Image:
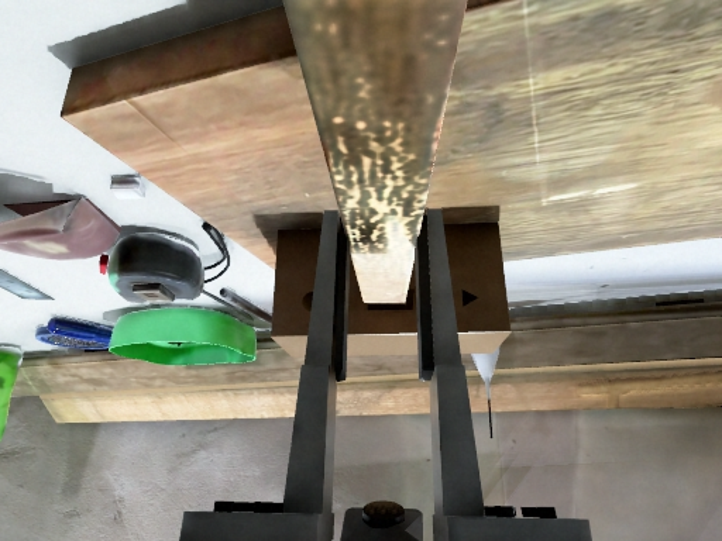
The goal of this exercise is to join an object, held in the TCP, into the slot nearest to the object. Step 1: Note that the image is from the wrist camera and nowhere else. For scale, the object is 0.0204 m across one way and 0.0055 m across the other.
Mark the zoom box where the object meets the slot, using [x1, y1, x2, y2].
[320, 190, 470, 340]
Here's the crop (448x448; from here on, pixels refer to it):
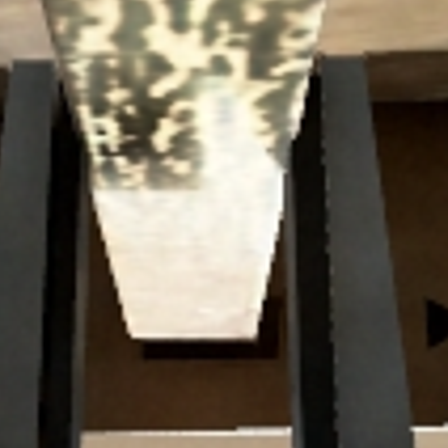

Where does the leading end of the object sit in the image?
[192, 321]

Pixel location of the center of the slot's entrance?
[207, 328]

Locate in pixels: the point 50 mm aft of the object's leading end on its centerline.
[190, 250]

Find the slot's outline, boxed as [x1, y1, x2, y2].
[130, 296, 285, 361]

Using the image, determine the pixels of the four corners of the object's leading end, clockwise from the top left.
[130, 305], [255, 305], [255, 338], [129, 338]

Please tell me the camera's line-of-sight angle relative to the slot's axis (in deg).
17 degrees

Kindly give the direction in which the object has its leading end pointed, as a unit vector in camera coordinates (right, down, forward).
[0.05, 0.24, 0.97]

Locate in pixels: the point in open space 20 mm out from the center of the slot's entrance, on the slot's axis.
[204, 289]

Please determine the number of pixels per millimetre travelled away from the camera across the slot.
5.8

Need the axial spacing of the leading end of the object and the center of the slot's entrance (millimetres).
4 mm

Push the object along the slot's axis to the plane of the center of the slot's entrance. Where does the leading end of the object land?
[193, 329]

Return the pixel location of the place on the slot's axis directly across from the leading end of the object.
[206, 320]

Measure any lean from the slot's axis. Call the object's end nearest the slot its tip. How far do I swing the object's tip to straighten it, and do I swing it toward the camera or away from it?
7°, toward the camera

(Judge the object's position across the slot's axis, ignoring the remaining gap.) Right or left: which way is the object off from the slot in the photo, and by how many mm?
Left, 2 mm

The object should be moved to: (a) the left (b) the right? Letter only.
b
